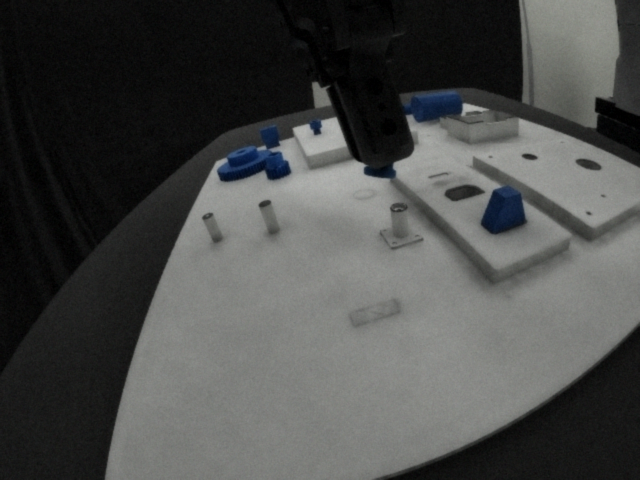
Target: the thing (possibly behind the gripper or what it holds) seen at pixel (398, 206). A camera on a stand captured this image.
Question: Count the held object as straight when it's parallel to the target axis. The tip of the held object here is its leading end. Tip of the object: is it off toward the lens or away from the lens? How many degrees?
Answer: Toward the lens, 16°
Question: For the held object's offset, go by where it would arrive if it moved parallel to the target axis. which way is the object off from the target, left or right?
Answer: left
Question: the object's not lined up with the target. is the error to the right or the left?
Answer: to the left
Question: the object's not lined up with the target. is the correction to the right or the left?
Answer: to the right
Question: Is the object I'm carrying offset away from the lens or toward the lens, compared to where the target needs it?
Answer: It's offset toward the lens.
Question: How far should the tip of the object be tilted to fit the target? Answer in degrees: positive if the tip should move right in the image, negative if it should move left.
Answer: +14°
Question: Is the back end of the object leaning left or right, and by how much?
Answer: Right, 14°
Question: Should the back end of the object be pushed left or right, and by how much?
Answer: Left, 14°
